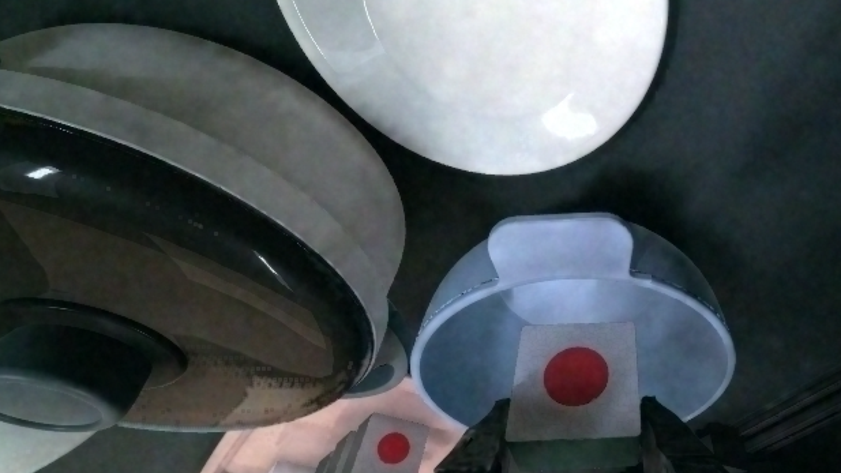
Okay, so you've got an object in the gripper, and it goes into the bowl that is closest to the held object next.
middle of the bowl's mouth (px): x=580, y=383
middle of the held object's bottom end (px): x=580, y=342
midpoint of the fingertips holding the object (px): x=576, y=401
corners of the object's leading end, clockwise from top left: x=521, y=325, x=634, y=321, x=633, y=358, x=531, y=361
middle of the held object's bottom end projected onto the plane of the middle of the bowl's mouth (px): x=580, y=338

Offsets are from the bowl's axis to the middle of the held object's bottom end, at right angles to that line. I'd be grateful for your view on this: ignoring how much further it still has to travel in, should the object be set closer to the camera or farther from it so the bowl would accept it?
farther

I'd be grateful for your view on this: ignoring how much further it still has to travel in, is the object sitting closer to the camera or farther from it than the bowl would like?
closer

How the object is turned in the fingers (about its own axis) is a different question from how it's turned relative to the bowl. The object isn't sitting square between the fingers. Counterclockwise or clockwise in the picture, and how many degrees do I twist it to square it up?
Clockwise, 5.9°
